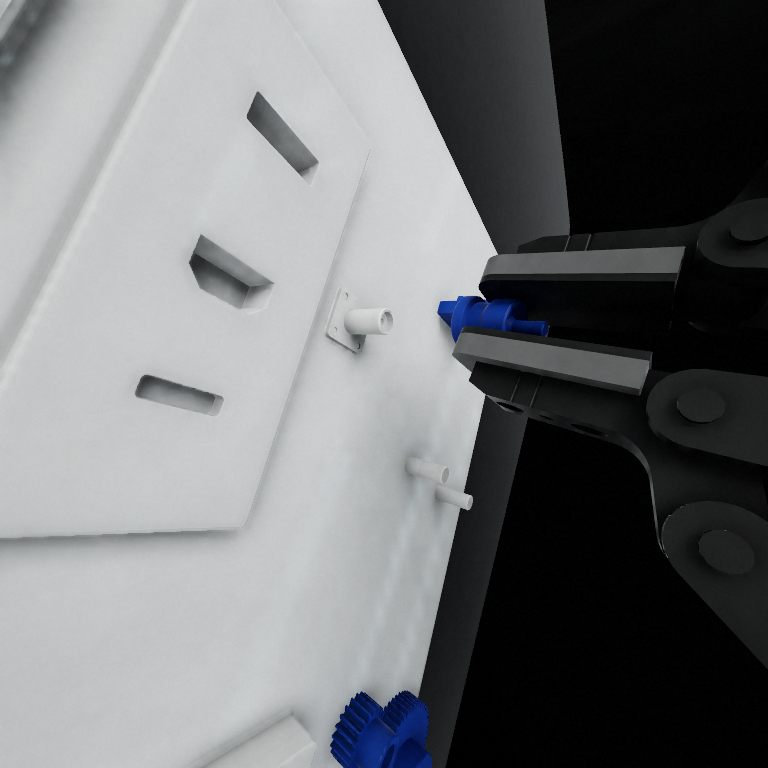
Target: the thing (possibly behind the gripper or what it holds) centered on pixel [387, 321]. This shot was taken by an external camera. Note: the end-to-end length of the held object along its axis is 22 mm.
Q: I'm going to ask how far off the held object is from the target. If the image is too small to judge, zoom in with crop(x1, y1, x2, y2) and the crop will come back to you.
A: crop(280, 170, 570, 460)
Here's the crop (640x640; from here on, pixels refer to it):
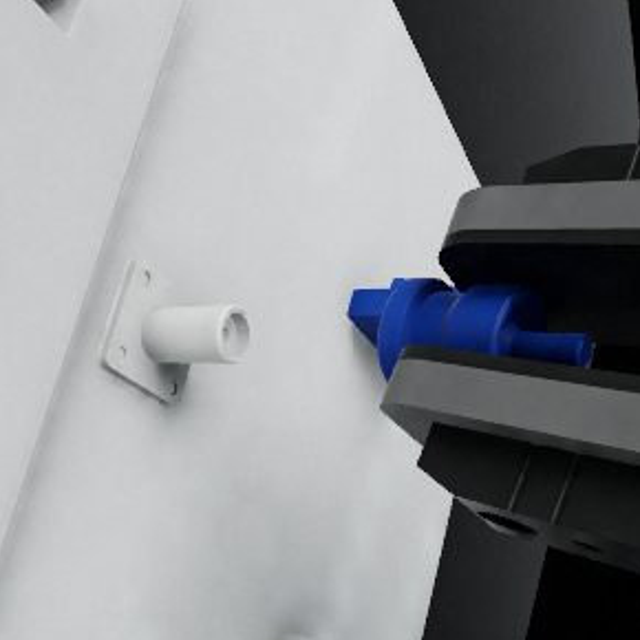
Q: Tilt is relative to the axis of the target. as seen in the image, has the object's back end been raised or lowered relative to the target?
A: it's been lowered.
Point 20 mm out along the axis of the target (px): (362, 334)
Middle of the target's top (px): (236, 334)
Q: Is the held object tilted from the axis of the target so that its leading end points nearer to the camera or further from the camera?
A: Further
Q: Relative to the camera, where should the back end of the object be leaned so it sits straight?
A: Away from the camera
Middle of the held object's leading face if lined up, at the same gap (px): (402, 334)
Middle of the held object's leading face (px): (409, 336)
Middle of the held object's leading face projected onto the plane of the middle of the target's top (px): (245, 336)
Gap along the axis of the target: 25.3 mm
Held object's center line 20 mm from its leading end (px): (571, 350)
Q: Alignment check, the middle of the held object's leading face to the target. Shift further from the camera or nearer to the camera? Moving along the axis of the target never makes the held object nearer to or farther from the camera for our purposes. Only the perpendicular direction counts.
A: Nearer
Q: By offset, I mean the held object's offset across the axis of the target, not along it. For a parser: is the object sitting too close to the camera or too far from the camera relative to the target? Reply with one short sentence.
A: It is too far from the camera.
